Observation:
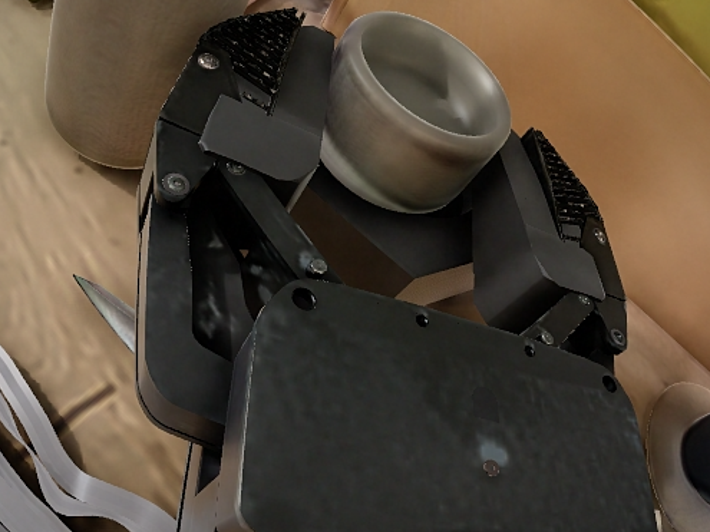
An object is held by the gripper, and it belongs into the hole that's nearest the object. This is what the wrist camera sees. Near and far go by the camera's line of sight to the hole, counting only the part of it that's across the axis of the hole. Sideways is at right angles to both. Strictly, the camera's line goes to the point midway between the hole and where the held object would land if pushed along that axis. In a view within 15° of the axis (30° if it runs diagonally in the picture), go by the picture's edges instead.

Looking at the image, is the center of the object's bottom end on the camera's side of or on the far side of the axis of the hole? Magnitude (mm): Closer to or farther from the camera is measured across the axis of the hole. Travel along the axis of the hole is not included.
Camera's side, 11.3 mm
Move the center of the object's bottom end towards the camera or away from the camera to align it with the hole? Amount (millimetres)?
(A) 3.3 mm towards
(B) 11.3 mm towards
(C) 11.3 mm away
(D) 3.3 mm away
C
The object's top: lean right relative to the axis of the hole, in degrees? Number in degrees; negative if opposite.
0
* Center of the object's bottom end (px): (383, 145)
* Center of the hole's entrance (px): (413, 146)
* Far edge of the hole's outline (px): (440, 109)
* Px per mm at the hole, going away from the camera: 1.6
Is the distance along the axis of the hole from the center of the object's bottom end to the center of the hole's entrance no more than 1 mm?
Yes
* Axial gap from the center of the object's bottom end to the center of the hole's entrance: 0.8 mm
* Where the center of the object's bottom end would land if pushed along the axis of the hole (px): (382, 146)
